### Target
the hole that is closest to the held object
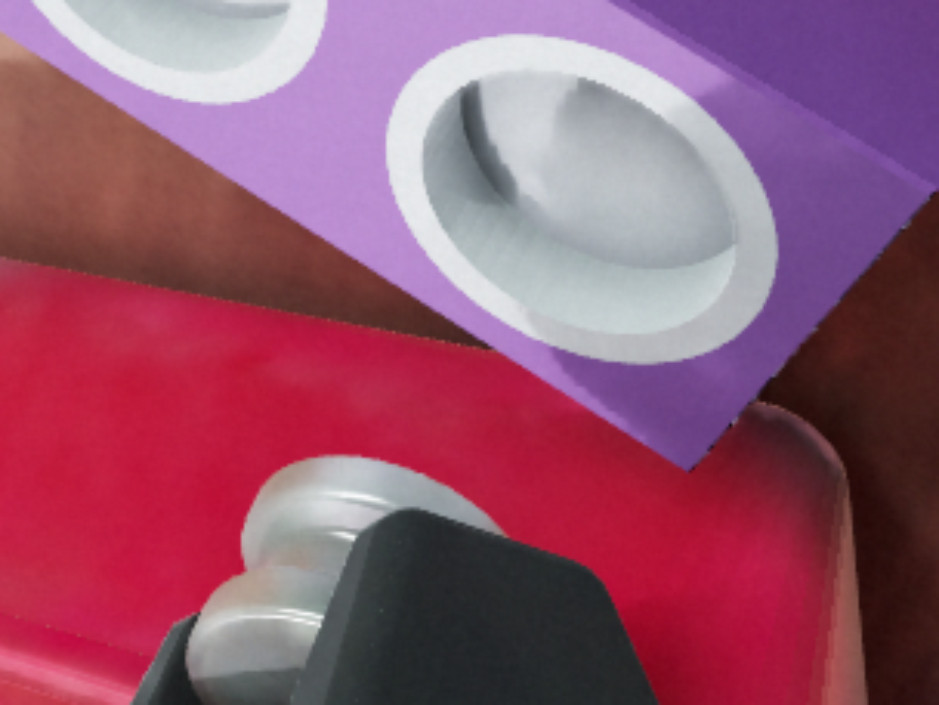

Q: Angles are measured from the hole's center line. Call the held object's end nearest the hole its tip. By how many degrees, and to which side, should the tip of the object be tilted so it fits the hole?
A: 6° to the right
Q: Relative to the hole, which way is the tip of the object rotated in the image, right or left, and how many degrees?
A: Left, 6 degrees
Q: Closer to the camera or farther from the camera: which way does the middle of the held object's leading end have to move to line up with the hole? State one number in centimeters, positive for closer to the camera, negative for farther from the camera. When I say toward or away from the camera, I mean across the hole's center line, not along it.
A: 0.9
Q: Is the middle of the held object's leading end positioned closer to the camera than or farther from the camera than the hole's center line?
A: Farther
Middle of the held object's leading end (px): (393, 553)
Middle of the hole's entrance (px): (573, 206)
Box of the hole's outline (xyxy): [421, 70, 735, 334]
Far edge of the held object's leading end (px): (354, 623)
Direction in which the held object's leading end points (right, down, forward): [0.36, -0.57, 0.74]
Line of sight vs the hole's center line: 46 deg
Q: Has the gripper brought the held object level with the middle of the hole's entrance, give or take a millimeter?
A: No
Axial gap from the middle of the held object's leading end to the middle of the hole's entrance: 2.2 cm
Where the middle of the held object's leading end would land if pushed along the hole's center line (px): (536, 297)
